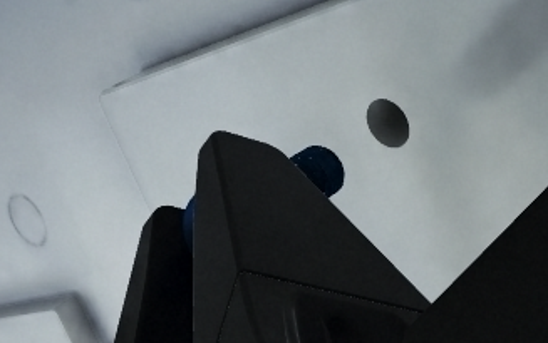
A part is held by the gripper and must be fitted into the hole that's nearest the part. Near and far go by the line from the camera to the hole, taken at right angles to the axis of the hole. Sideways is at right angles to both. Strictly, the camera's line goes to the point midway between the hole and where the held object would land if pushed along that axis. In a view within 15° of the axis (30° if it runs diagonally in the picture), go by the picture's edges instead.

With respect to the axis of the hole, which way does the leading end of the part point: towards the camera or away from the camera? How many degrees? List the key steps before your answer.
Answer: If it were straight, the part would be seen about 48° from end-on
It's seen about 34° from end-on
Its tail end leans 48 - 34 = 14° towards the camera, so its leading end points away from the camera
=> Away, 14 degrees
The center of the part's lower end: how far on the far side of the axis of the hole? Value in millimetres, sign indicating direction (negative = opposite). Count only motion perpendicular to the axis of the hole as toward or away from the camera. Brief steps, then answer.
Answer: Leading end at [320, 170], hole at [387, 123]
Gap along the axis ≈ 27.7 mm
Pushed straight in, it lands at [423, 103]
Its miss has a component of 41.6 px towards the camera
Scale that way ≈ 4.26 px/mm
Offset = 41.6 / 4.26 = 9.8 mm
=> -9.8
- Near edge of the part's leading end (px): [340, 158]
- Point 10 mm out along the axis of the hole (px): [352, 146]
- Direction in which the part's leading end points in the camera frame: [0.44, -0.23, 0.87]
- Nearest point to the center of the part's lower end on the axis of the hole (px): [284, 190]
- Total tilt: 14 degrees
